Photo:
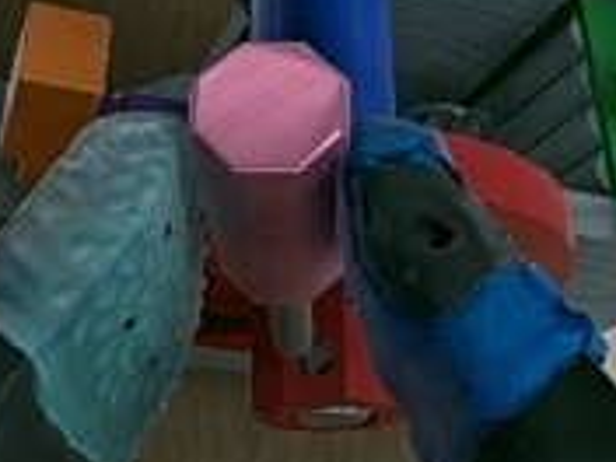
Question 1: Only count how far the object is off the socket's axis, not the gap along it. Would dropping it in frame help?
No
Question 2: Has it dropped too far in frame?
Yes
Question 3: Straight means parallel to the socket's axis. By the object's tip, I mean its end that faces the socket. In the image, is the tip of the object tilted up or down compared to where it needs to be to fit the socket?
down
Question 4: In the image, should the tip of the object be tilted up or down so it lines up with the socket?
up
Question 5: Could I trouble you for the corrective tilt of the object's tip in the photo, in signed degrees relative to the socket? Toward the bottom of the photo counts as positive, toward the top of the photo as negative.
-2°
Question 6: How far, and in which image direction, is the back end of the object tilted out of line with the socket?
12° to the right
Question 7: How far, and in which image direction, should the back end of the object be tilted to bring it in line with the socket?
12° to the left
